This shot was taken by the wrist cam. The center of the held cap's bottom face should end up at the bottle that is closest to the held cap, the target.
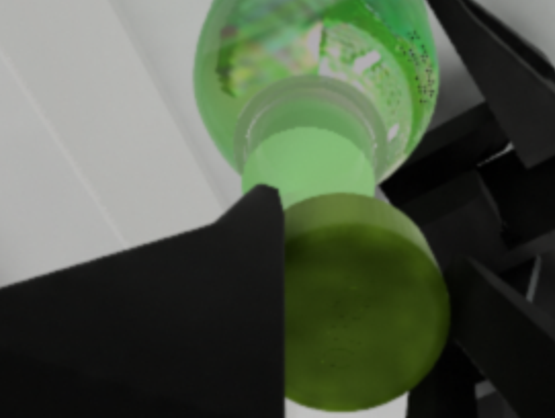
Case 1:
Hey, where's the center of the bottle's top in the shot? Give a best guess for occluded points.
(308, 187)

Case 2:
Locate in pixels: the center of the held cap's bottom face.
(339, 285)

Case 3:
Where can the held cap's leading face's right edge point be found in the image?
(434, 287)

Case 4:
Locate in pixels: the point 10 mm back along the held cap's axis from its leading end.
(345, 315)

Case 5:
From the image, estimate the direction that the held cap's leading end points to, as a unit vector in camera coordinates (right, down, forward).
[-0.07, -0.38, 0.92]

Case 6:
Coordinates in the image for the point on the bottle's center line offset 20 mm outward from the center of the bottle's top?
(302, 247)

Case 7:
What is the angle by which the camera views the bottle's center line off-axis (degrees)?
31

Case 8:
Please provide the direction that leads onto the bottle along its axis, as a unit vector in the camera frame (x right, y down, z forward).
[0.02, -0.57, 0.82]

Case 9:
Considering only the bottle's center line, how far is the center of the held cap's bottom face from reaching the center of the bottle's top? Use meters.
0.033 m

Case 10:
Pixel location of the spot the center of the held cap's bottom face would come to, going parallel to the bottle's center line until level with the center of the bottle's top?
(341, 179)

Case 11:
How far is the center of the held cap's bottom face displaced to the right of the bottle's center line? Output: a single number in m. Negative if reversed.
0.006

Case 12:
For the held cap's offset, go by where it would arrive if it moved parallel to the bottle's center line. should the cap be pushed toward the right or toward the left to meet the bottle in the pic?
toward the left

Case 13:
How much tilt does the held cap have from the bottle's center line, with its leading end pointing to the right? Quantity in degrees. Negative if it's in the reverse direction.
-5

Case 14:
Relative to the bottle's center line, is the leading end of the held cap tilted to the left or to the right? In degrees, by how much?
5° left

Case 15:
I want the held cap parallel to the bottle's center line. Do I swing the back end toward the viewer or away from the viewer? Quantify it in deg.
13° away

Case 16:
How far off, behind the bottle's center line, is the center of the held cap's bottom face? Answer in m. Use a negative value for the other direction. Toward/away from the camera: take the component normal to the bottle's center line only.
-0.002

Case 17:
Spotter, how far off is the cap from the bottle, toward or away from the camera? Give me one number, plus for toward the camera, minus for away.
+2 mm

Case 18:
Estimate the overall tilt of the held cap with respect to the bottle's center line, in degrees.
14
